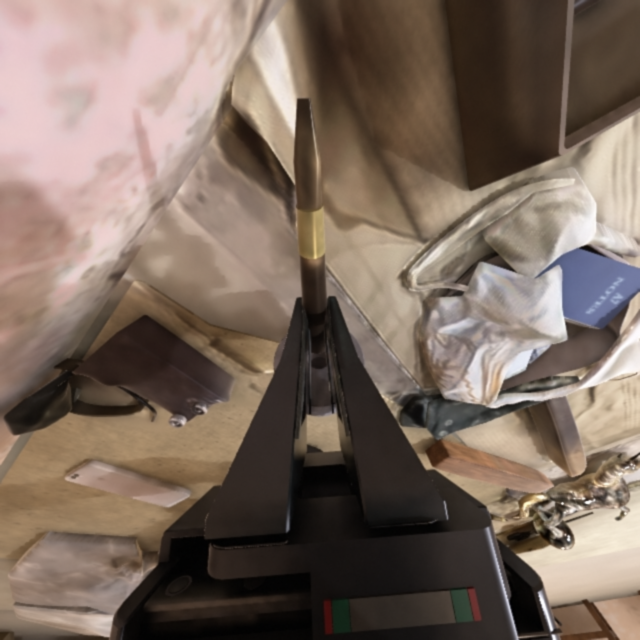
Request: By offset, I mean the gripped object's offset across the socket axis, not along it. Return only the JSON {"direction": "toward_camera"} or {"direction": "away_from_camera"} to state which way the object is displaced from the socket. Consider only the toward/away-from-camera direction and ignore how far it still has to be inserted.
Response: {"direction": "away_from_camera"}

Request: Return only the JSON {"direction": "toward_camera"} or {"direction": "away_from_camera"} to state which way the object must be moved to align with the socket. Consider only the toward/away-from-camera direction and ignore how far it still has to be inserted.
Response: {"direction": "toward_camera"}

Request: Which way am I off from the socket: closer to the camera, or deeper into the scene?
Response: Deeper into the scene.
